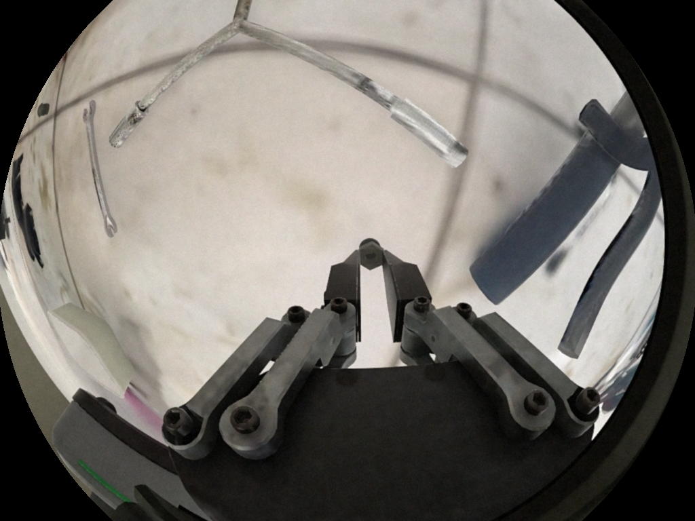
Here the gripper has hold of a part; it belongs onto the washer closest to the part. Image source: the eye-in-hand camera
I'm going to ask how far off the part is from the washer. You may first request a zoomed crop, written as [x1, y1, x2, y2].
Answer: [310, 200, 410, 300]
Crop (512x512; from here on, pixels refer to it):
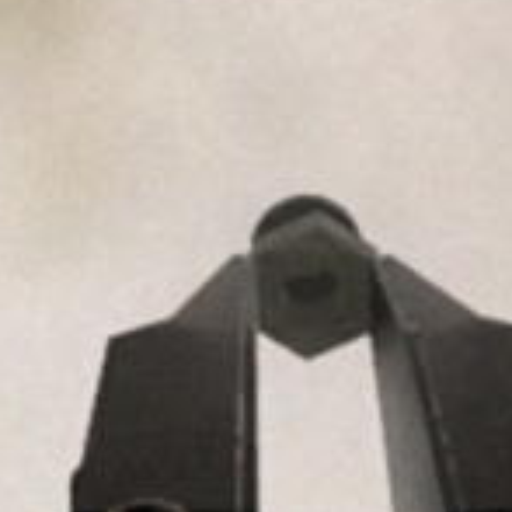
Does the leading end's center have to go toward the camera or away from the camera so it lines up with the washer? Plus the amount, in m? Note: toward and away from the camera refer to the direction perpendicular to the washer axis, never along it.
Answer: Toward, 0.002 m
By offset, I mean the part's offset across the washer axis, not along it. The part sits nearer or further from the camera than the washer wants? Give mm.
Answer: Further, 2 mm.
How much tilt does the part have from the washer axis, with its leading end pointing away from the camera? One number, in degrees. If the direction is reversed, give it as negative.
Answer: -1.5
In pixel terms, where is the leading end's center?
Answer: [310, 274]
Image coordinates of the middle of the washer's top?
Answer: [306, 256]
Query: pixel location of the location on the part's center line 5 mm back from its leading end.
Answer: [313, 292]
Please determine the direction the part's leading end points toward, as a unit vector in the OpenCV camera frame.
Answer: [0.04, -0.43, 0.90]
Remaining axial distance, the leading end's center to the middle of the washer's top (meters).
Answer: 0.002 m
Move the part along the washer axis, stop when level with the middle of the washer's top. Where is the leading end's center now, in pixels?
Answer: [310, 268]
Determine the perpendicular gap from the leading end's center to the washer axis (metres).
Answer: 0.002 m
